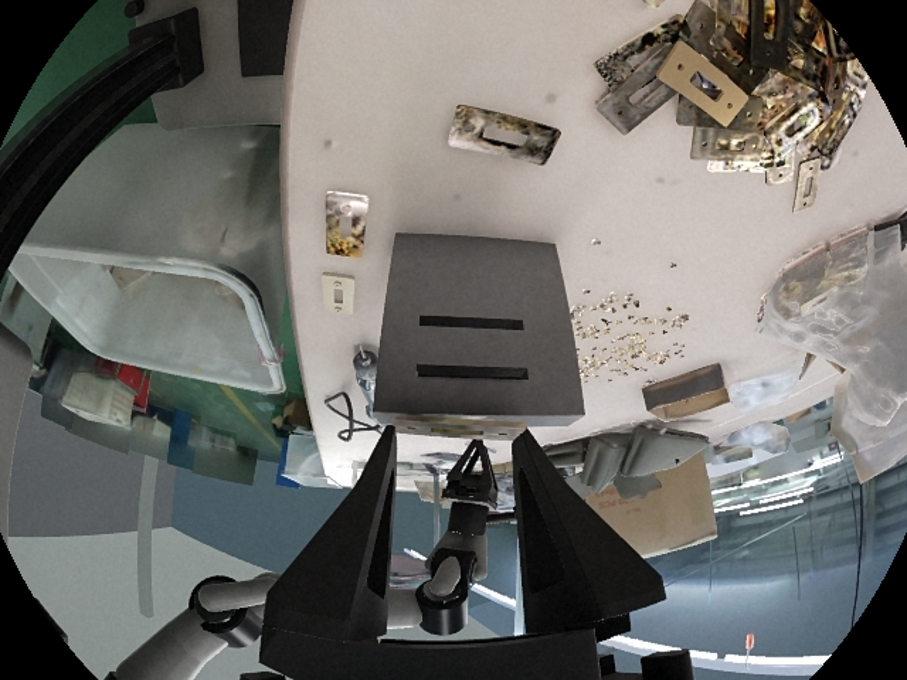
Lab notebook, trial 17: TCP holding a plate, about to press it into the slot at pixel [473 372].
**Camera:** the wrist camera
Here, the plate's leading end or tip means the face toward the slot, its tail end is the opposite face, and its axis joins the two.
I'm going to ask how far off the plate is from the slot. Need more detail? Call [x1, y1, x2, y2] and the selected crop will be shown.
[320, 360, 590, 630]
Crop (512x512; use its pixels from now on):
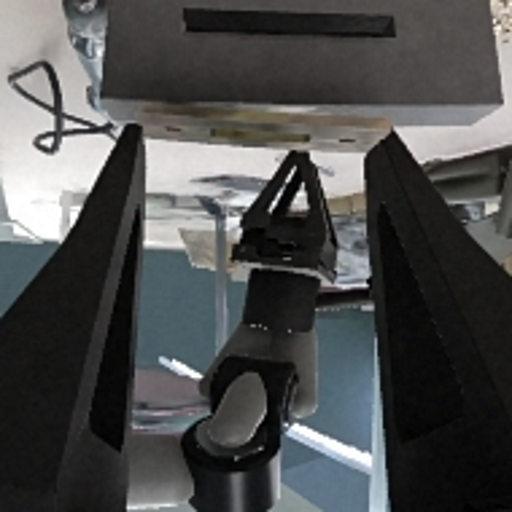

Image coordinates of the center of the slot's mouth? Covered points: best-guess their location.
(290, 23)

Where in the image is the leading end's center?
(257, 143)

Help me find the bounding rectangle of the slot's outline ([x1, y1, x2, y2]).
[181, 8, 395, 37]

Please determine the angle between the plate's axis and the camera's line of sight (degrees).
14 degrees

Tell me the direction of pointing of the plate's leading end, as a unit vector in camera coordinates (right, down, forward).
[-0.05, 0.49, 0.87]

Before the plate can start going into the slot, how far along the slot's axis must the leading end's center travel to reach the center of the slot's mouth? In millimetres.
7.2 mm

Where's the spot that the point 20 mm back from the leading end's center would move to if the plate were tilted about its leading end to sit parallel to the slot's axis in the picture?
(266, 121)

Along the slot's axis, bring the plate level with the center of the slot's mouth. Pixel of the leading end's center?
(255, 149)

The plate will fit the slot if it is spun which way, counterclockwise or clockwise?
counterclockwise

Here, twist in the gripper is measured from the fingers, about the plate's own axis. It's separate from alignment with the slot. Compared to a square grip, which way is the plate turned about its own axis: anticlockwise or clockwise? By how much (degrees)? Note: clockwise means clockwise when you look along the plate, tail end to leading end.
Clockwise, 4 degrees

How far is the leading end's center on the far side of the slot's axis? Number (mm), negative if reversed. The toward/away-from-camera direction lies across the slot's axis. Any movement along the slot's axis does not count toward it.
-30.7

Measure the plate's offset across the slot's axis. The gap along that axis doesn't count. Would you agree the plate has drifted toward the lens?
Yes
